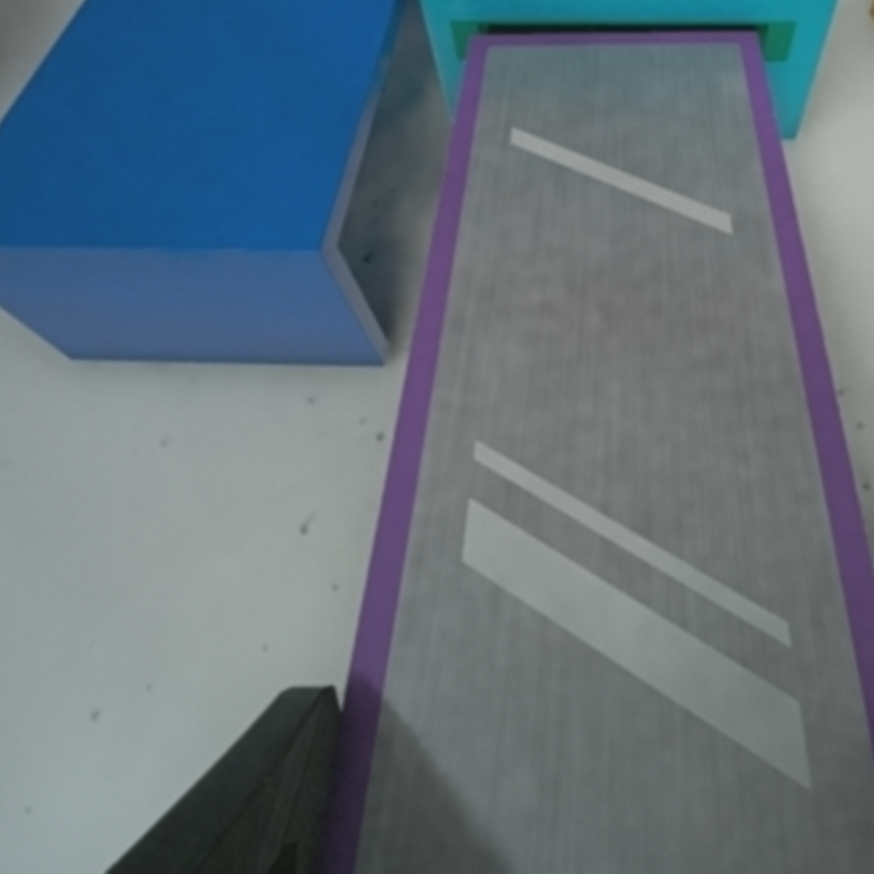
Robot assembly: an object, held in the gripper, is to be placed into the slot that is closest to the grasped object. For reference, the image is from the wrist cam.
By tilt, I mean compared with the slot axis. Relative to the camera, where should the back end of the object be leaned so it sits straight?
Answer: Away from the camera

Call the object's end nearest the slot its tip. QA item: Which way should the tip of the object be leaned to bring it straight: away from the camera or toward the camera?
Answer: The tip should be leaned 3.4° toward the camera.

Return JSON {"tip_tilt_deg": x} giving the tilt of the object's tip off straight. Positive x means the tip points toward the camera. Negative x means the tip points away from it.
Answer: {"tip_tilt_deg": -3.4}

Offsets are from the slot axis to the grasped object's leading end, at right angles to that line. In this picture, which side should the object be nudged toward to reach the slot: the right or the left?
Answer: It should be nudged toward the right.

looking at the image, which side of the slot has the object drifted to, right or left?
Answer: left

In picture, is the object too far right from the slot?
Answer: No
